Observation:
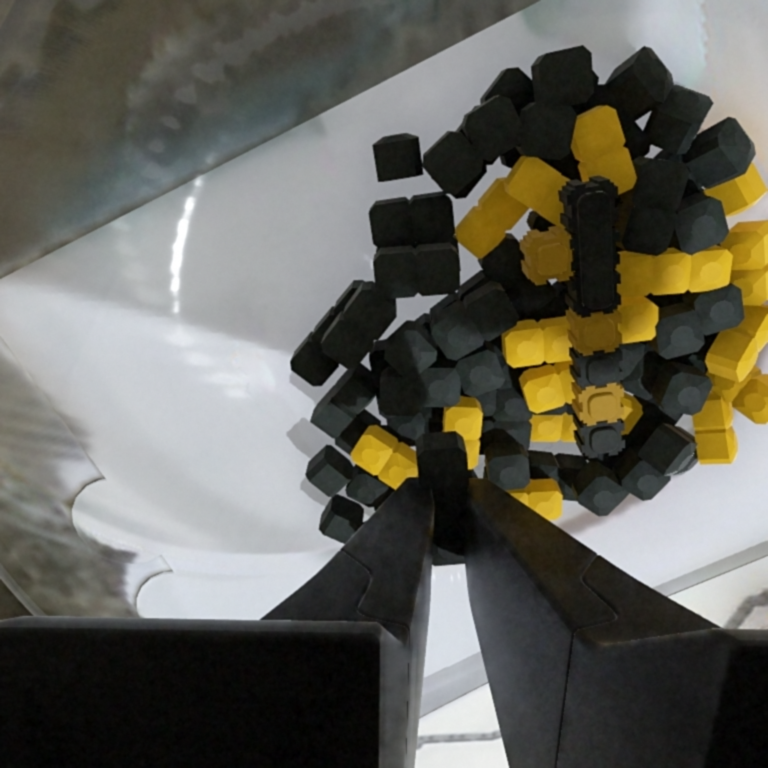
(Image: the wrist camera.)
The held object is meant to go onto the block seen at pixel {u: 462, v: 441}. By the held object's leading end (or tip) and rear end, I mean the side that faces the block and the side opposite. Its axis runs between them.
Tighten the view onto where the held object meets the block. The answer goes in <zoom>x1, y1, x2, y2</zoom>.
<zoom>310, 340, 560, 590</zoom>
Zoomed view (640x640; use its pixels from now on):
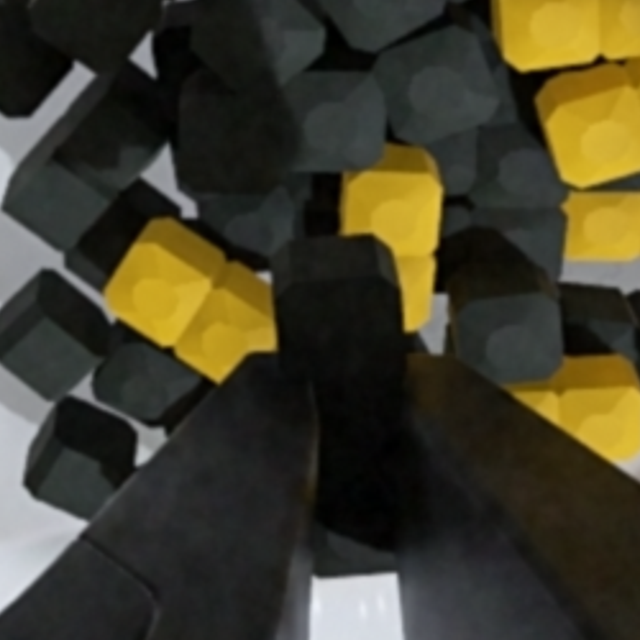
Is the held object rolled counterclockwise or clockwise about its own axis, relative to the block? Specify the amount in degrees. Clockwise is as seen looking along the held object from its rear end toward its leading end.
7.6° counterclockwise
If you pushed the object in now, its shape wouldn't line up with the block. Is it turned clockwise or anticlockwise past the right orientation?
It's turned anticlockwise past it.
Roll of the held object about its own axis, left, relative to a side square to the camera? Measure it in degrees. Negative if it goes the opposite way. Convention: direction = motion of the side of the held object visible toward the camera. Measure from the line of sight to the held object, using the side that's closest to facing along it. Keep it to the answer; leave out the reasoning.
-2.7
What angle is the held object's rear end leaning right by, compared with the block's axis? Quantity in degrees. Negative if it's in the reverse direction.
+1.0
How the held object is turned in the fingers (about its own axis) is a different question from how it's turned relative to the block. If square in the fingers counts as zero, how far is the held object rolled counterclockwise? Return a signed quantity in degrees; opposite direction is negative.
+6.7
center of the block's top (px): (390, 258)
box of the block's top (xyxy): [340, 176, 442, 337]
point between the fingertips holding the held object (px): (335, 424)
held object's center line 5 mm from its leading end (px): (347, 421)
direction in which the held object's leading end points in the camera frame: [0.02, -0.35, 0.94]
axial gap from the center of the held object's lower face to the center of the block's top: 16.9 mm
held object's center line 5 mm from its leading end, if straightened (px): (346, 424)
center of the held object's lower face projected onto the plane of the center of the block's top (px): (328, 266)
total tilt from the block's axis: 2.9°
